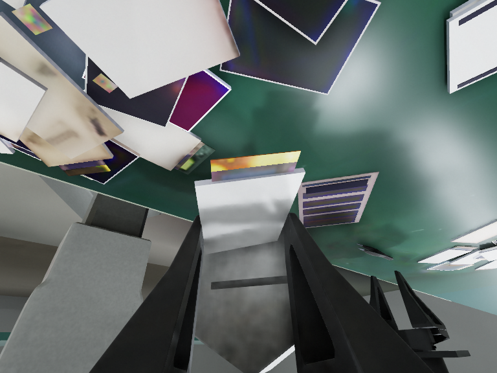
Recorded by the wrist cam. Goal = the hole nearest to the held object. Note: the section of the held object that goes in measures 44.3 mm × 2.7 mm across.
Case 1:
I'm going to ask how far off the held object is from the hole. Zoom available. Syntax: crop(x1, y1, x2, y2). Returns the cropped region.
crop(110, 90, 350, 330)
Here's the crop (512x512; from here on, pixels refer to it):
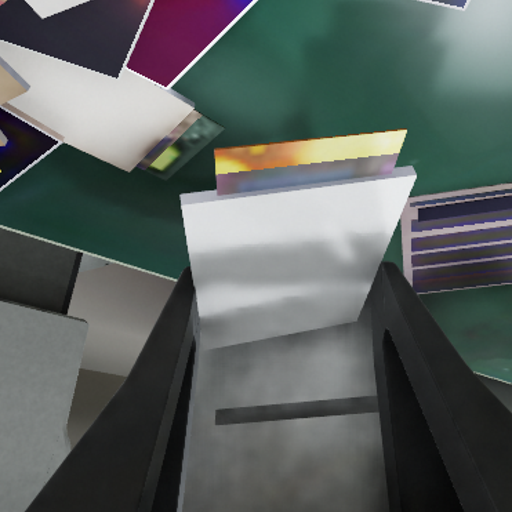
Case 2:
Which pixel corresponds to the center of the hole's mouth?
(295, 410)
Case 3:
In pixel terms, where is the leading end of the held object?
(281, 331)
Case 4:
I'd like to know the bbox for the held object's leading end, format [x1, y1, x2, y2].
[204, 313, 354, 350]
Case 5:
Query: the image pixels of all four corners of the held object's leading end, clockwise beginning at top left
(204, 341), (352, 313), (354, 322), (205, 350)
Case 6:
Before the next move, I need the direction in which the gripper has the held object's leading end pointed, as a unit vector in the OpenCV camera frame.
[-0.09, 0.62, 0.78]
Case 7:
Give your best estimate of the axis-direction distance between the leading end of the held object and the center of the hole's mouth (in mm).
7.0 mm
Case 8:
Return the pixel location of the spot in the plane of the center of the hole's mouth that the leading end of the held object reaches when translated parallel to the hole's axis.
(287, 339)
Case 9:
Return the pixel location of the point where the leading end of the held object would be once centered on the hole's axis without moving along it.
(290, 404)
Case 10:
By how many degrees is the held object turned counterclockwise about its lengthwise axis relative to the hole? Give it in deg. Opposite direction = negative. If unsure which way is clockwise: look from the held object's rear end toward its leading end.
12
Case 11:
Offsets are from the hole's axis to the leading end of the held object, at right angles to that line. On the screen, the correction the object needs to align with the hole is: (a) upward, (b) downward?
(b) downward
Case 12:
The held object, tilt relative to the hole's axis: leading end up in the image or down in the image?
Down
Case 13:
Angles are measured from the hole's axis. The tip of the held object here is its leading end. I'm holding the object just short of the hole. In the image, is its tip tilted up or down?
Down
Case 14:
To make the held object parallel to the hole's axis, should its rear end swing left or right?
Left
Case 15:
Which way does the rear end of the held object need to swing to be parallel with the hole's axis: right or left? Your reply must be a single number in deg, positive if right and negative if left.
-18
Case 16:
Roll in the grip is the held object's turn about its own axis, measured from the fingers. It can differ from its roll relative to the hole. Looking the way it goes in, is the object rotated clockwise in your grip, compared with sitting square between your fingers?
No
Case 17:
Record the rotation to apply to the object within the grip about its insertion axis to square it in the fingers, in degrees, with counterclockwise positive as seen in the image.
-11°
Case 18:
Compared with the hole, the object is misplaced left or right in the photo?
Left
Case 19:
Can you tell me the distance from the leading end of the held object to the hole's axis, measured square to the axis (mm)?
20.0 mm
